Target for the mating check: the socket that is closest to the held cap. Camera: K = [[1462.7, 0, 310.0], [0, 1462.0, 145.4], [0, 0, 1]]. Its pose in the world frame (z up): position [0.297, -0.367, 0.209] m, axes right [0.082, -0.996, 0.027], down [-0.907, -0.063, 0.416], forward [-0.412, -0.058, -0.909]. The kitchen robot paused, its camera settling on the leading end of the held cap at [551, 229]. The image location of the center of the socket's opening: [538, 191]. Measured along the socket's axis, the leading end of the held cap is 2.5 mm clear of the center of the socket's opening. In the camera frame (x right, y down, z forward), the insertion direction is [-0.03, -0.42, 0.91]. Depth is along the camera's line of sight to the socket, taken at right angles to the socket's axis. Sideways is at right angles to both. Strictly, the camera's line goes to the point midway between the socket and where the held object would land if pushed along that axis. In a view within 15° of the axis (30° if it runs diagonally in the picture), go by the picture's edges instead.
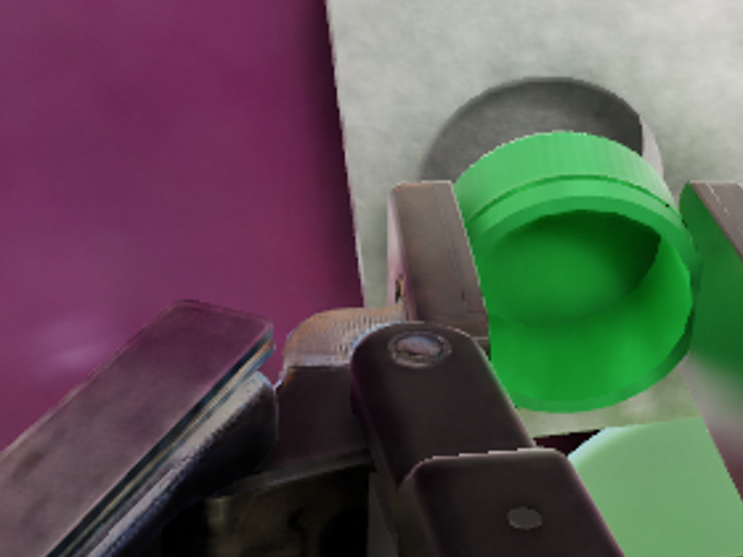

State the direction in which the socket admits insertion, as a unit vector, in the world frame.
[0.00, 0.00, -1.00]
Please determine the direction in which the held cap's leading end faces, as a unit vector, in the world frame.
[0.08, 0.00, -1.00]
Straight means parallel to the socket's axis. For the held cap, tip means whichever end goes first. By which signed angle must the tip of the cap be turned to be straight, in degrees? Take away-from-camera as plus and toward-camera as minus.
+4°
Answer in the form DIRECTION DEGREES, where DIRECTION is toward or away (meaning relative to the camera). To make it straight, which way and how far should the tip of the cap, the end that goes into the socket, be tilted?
away 4
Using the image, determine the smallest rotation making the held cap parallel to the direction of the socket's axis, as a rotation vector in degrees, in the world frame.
[0, 5, 0]
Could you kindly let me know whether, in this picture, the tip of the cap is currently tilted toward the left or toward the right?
The tip is tilted toward the right.
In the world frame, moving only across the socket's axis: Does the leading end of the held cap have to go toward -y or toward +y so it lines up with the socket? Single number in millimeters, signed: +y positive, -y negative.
2
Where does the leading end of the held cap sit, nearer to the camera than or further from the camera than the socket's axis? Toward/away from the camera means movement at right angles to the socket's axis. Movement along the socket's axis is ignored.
Further
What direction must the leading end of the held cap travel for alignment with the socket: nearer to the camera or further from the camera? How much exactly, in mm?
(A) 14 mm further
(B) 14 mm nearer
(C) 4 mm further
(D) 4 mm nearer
D
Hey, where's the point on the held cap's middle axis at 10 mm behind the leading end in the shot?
[564, 276]
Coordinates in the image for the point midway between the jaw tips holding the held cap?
[558, 256]
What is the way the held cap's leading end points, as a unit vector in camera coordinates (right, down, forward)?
[-0.01, -0.49, 0.87]
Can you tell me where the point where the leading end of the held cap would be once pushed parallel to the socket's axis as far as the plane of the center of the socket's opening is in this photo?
[547, 220]
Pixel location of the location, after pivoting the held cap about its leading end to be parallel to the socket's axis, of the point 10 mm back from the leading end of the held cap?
[566, 270]
